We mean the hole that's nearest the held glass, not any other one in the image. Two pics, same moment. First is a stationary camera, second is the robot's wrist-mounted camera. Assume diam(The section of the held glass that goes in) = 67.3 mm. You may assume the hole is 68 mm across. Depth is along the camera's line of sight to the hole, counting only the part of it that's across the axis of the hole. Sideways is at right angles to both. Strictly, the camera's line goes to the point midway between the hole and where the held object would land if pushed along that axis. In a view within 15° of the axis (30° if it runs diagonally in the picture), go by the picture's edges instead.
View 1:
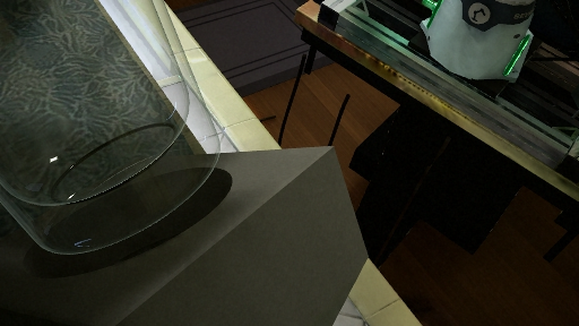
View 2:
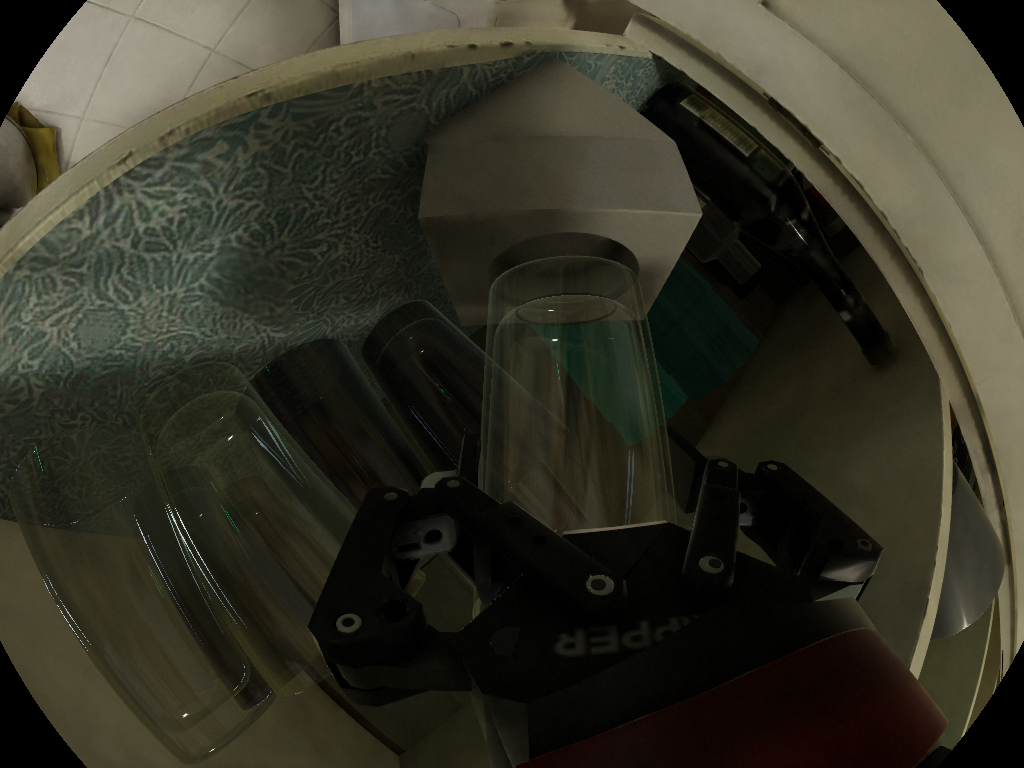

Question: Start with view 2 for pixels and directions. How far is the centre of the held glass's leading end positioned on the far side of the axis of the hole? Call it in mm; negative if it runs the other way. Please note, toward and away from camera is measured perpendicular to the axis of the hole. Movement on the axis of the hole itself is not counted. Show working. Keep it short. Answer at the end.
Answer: View 2: leading end at [563, 283], hole at [563, 278]
View 1: leading end at [134, 193], hole at [130, 215]
Let g be the gap along the axis, d the offset away from view 2's camera, and s the offset to the right in view 2
s ≈ 0.1 mm
In view 2 it looks 2.0 mm out along the axis: 0.86 g + 0.51 d = 2.0
In view 1 it looks 4.0 mm across the axis (right is positive): -0.79 d + 0.61 s = 4.0
Solving: g = 5.3 mm, d = -5.0 mm
Answer: -5.0

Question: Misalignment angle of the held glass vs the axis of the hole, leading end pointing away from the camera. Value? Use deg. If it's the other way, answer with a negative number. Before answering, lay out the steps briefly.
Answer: If it were straight, the held glass would be seen about 60° from end-on
It's seen about 69° from end-on
Its tail end leans 69 - 60 = 9° farther from the camera, so its leading end points closer to the camera
Answer: -9

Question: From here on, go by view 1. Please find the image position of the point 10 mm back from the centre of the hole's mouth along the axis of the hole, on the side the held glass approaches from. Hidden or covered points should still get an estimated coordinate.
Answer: [117, 187]

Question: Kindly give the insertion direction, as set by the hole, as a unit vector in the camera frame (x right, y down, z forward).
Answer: [0.31, 0.90, 0.32]

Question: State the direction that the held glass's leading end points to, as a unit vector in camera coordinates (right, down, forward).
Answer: [0.38, 0.82, 0.43]

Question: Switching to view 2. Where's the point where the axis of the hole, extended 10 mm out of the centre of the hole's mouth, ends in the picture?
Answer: [565, 298]

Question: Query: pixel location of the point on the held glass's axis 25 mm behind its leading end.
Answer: [568, 340]

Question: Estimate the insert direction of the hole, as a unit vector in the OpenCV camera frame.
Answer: [-0.02, -0.96, 0.27]

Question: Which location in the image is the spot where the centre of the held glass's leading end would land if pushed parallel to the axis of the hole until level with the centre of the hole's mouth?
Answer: [562, 273]

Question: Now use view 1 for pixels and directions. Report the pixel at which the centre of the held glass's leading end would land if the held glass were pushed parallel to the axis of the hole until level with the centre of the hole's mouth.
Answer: [140, 208]
